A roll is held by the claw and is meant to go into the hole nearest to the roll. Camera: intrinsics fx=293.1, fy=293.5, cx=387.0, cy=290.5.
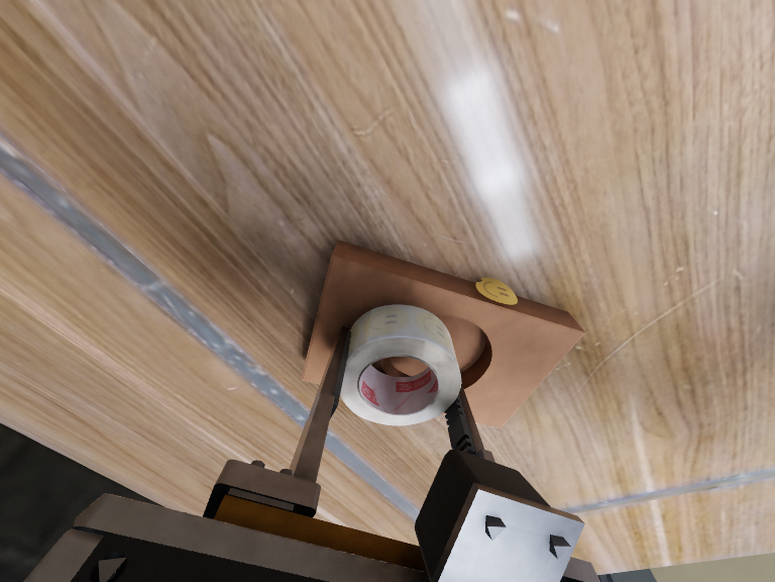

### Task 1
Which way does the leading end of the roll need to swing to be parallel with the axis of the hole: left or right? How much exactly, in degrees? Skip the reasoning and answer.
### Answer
0.0°
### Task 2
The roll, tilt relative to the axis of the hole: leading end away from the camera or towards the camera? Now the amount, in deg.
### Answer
Away, 1.2°
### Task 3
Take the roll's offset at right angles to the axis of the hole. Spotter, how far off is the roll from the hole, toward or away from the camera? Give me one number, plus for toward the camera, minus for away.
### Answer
+12.5 mm
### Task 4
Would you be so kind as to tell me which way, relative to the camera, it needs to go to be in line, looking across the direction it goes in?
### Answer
Away from the camera
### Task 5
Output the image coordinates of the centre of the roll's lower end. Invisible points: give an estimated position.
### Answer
(397, 348)
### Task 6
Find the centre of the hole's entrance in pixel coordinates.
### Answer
(435, 358)
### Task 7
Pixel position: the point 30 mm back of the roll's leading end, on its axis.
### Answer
(397, 386)
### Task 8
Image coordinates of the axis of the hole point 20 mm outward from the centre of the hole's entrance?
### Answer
(439, 383)
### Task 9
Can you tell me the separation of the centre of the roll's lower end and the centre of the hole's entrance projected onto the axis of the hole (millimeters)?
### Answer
2.2 mm
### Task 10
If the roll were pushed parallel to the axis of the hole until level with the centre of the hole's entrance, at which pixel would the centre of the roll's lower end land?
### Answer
(397, 346)
